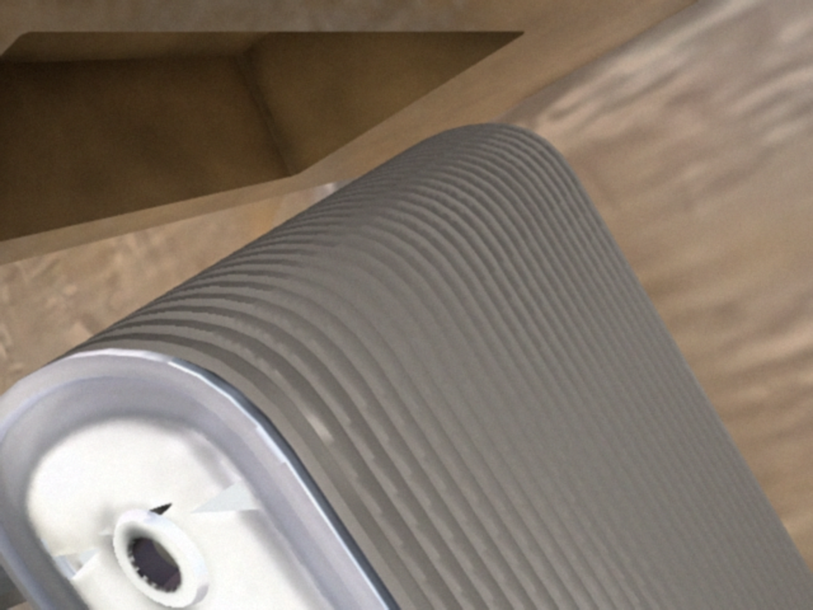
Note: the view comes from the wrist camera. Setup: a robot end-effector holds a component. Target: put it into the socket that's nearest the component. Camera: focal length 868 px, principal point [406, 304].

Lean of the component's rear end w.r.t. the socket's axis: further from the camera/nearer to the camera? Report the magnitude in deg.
further, 5°
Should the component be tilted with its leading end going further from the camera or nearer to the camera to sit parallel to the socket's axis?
further
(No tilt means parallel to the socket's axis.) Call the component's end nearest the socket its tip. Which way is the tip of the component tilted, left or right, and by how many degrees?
Left, 8 degrees
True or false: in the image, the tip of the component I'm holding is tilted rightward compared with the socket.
False
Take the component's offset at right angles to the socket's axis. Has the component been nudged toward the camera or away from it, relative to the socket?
Away from it
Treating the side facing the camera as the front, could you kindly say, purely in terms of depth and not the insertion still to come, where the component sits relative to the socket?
Behind it
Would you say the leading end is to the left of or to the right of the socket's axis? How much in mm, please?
0 mm
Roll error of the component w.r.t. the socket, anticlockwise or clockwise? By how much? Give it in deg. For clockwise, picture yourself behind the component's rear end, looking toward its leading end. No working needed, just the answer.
anticlockwise, 1°
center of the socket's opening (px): [222, 136]
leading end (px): [270, 230]
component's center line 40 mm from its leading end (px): [472, 541]
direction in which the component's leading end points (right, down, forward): [-0.53, -0.84, -0.13]
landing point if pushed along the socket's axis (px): [228, 141]
